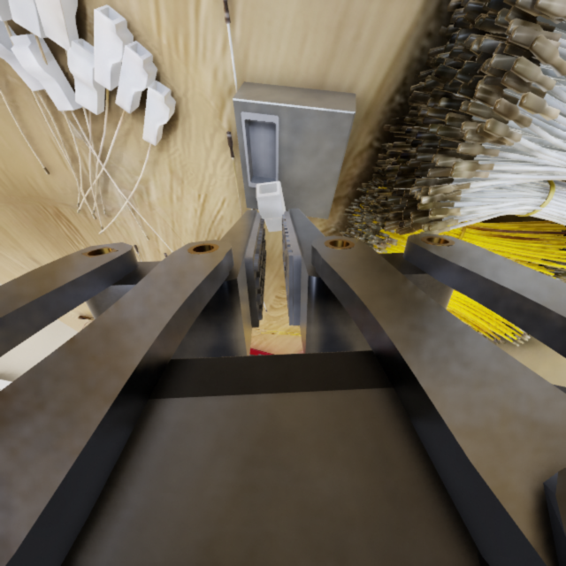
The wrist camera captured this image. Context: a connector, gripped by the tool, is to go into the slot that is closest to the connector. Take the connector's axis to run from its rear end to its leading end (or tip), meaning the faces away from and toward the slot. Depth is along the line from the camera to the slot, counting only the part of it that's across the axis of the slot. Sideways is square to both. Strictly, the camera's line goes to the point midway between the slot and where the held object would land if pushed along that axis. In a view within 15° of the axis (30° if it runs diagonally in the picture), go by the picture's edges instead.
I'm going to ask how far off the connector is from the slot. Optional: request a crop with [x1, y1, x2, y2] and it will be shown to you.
[200, 60, 400, 260]
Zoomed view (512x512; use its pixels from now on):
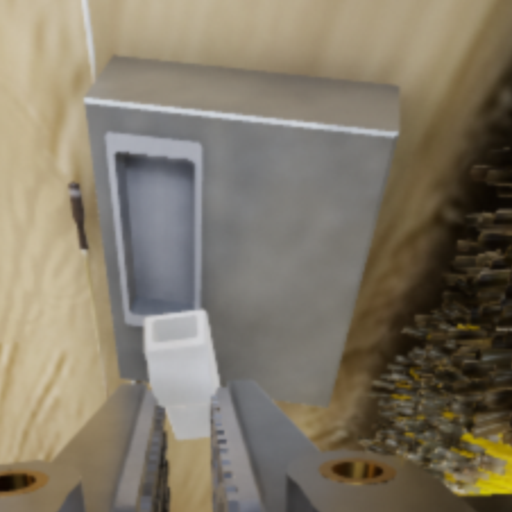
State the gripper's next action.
Tilt the connector's rear end 16° left and 9° toward the camera, pivoting on its leading end. Turn it 8° clockwise, as seen from its rear end. Move the connector 12.2 mm left and 2.4 mm toward the camera. Then guide it straight in.
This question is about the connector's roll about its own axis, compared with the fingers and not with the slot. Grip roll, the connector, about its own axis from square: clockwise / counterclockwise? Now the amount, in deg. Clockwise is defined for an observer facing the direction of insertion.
counterclockwise, 8°
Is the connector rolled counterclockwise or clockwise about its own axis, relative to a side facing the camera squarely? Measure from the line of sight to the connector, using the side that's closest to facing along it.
counterclockwise
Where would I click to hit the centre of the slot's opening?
(158, 246)
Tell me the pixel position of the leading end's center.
(188, 366)
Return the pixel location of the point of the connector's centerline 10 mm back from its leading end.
(190, 414)
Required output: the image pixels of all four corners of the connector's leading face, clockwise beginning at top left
(143, 315), (205, 307), (224, 406), (175, 412)
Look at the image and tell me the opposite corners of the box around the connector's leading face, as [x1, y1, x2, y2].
[143, 307, 224, 412]
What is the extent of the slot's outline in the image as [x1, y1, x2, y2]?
[113, 151, 194, 322]
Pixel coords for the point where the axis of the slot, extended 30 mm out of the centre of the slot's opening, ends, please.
(119, 344)
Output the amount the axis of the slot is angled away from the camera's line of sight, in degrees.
32°
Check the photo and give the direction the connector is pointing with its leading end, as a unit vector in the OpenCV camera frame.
[-0.04, -0.94, 0.33]
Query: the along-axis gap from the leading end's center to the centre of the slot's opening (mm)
25.7 mm
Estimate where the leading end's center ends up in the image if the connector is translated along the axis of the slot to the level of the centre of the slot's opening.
(212, 283)
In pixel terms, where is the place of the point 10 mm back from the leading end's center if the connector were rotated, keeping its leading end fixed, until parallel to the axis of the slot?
(177, 404)
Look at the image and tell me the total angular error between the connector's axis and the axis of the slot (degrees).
18°
